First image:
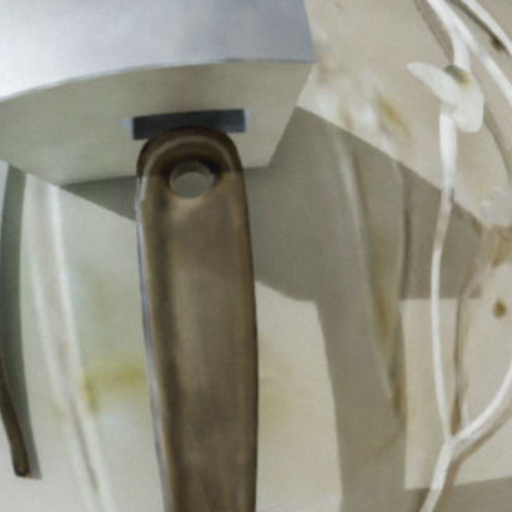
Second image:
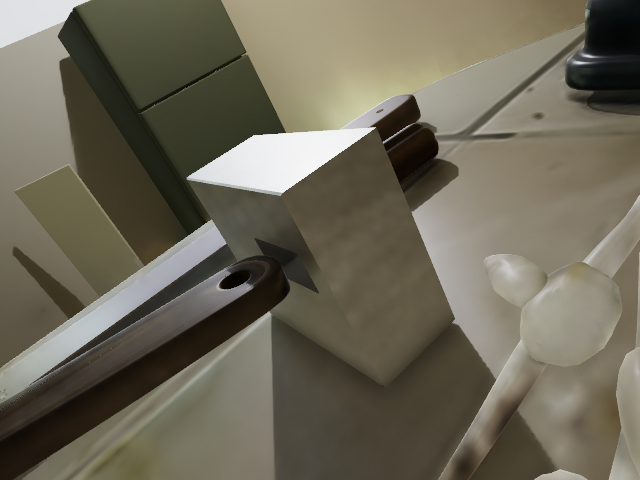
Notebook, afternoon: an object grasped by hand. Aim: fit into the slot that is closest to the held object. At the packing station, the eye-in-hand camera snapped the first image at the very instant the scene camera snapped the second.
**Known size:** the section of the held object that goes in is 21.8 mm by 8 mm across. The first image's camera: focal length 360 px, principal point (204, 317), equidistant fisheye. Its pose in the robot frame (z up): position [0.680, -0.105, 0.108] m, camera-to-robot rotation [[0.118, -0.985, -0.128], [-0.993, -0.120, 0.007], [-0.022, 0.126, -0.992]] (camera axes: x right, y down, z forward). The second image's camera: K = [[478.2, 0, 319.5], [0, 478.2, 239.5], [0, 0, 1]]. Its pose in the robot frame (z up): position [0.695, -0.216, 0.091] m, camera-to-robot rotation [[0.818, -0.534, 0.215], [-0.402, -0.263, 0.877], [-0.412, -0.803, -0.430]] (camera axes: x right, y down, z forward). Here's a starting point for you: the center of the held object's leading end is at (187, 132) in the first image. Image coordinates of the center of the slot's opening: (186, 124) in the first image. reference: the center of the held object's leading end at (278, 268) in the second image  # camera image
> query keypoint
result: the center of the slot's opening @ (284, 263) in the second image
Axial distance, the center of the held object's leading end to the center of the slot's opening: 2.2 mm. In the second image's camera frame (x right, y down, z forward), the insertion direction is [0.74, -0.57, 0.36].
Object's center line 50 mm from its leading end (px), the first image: (199, 365)
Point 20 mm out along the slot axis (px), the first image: (190, 210)
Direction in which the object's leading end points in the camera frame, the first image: [-0.05, -1.00, -0.02]
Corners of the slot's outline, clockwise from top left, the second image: (253, 237), (297, 253), (320, 294), (274, 272)
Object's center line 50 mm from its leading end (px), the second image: (108, 374)
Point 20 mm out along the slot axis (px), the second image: (227, 307)
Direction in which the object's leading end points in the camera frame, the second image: [0.78, -0.48, 0.41]
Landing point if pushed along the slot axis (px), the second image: (284, 263)
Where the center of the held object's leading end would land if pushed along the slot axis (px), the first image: (187, 124)
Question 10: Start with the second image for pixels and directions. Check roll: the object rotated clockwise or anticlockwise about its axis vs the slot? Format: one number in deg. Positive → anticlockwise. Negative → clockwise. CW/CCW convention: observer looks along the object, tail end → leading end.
-1
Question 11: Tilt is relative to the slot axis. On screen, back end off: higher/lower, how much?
Higher, 5°
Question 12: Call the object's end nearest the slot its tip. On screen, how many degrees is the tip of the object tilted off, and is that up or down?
5°, down
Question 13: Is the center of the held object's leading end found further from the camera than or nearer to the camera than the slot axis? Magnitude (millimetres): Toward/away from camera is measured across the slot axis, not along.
Nearer, 0.3 mm
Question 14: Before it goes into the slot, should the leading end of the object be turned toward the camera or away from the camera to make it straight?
toward
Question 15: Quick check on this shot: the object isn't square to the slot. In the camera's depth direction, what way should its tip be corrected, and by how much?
Toward the camera, 3°
